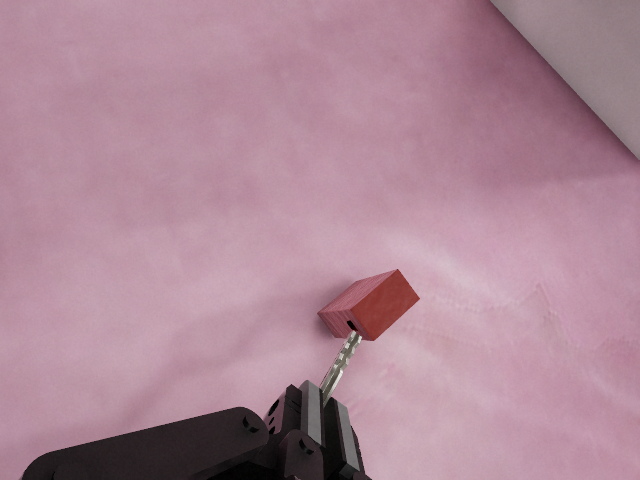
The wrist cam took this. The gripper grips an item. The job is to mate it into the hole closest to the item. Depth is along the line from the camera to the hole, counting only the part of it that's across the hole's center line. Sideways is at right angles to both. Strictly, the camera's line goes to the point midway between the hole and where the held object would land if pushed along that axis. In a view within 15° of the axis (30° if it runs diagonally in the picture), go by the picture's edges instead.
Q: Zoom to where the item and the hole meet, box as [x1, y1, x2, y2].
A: [290, 270, 410, 390]
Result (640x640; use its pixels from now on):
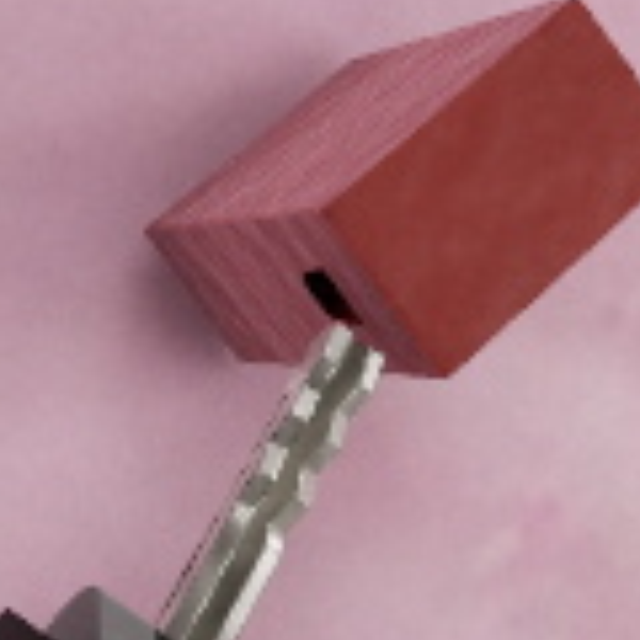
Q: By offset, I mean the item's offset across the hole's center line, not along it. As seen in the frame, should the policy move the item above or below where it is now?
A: Above
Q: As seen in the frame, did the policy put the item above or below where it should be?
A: Below
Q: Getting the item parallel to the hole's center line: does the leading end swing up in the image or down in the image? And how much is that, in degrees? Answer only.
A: down, 18 deg
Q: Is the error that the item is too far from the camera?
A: No
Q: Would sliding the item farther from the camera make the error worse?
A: No
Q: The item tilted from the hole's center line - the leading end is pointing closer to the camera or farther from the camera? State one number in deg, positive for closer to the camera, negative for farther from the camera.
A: 0
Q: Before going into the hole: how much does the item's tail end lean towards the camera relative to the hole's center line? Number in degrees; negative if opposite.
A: 0
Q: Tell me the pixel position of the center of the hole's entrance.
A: (328, 297)
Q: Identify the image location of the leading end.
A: (351, 336)
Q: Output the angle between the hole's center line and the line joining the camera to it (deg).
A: 74 deg
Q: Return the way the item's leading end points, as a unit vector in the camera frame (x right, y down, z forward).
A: [0.51, -0.76, 0.41]
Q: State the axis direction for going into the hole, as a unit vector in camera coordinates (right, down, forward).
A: [0.75, -0.56, 0.35]
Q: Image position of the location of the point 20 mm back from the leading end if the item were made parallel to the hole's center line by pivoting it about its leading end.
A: (161, 504)
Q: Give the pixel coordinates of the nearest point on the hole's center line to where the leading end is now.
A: (304, 318)
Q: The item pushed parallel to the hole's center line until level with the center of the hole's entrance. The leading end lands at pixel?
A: (377, 314)
